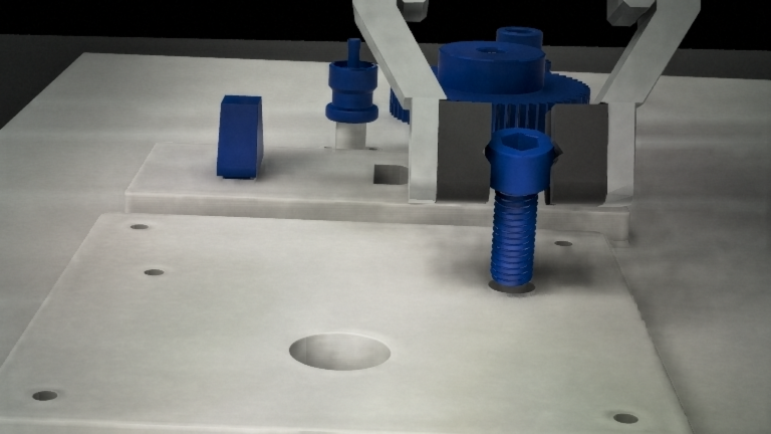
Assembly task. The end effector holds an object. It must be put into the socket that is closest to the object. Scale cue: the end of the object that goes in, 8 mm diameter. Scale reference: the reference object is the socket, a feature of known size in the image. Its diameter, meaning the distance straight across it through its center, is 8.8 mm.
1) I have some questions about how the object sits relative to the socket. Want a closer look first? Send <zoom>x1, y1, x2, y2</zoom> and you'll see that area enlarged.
<zoom>320, 80, 610, 370</zoom>
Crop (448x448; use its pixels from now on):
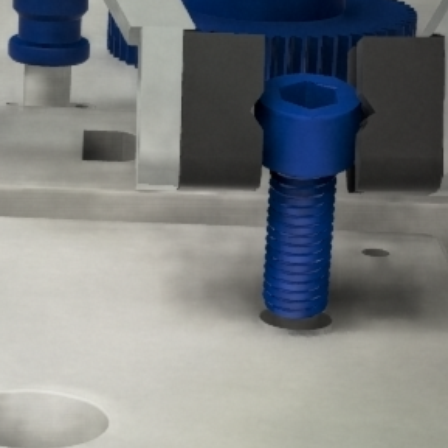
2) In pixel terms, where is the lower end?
(294, 301)
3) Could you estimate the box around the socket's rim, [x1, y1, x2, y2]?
[260, 305, 331, 329]
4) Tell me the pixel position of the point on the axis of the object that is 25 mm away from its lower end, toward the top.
(306, 118)
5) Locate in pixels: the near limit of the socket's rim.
(295, 329)
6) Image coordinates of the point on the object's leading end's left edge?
(261, 299)
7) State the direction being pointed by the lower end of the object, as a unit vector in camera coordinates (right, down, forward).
[-0.02, 0.88, 0.47]
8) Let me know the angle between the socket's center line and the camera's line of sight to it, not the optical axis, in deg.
71°
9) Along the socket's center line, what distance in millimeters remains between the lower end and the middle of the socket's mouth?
3.6 mm
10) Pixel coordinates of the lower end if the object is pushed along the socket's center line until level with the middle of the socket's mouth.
(293, 329)
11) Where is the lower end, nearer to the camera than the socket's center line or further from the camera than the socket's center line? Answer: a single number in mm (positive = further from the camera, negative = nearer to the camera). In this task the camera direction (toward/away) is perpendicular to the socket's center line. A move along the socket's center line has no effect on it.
-4.8
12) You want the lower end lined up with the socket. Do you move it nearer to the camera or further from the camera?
Further
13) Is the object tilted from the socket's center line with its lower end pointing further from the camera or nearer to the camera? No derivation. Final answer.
Further
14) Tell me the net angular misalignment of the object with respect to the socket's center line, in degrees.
11°
